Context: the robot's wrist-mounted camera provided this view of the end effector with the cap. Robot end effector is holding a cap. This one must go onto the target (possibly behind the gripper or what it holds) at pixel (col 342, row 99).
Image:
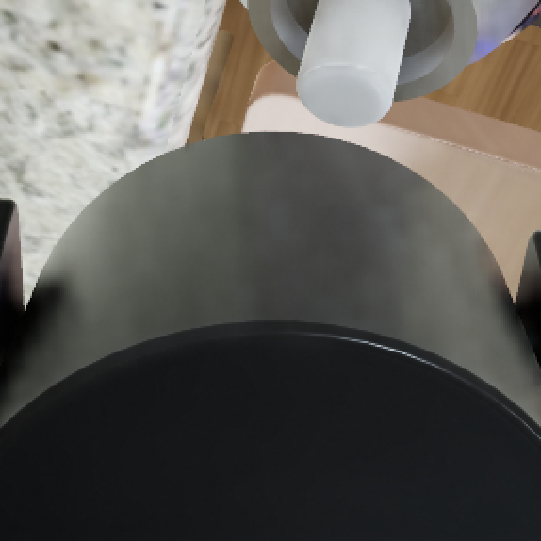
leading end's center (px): (274, 366)
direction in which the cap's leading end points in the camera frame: [-0.08, -0.32, 0.94]
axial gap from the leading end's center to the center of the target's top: 0.039 m
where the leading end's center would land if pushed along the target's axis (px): (340, 99)
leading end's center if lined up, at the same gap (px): (276, 366)

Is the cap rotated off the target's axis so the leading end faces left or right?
left

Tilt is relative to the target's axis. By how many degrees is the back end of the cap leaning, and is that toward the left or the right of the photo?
6°, toward the right.

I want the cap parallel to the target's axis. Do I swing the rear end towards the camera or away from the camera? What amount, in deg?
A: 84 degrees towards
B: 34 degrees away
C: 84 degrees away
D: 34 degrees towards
B
